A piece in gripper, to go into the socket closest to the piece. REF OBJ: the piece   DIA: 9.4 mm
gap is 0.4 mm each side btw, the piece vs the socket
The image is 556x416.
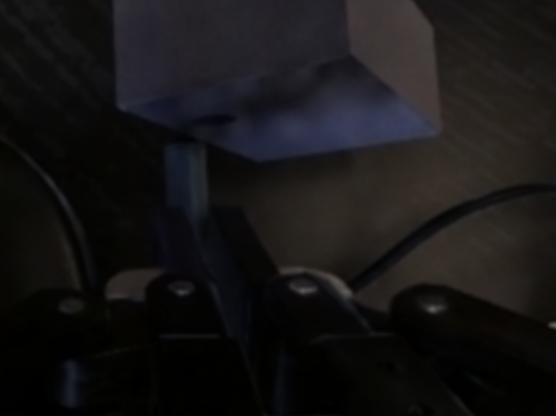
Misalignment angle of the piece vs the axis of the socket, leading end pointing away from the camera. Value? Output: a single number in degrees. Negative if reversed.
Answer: -1
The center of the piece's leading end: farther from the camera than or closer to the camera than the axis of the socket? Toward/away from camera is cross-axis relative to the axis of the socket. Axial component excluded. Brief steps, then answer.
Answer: Leading end at [183, 138], socket at [214, 120]
Gap along the axis ≈ 3.0 mm
Pushed straight in, it lands at [183, 126]
Its miss has a component of 3.5 px farther from the camera
Scale that way ≈ 1.09 px/mm
Offset = 3.5 / 1.09 = 3.2 mm
Answer: farther
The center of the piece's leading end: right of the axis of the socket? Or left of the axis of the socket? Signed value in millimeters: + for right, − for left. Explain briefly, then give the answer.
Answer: Leading end at [183, 138], socket at [214, 120]
Gap along the axis ≈ 3.0 mm
Pushed straight in, it lands at [183, 126]
Its miss has a component of 31.1 px left
Scale that way ≈ 4.44 px/mm
Offset = 31.1 / 4.44 = 7.0 mm
Answer: -7.0
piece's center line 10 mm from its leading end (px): [186, 181]
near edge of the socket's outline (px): [214, 114]
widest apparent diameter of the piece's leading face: 37 px
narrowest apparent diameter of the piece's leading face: 8 px
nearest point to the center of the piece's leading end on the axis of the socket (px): [214, 133]
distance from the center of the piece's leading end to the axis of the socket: 7.7 mm
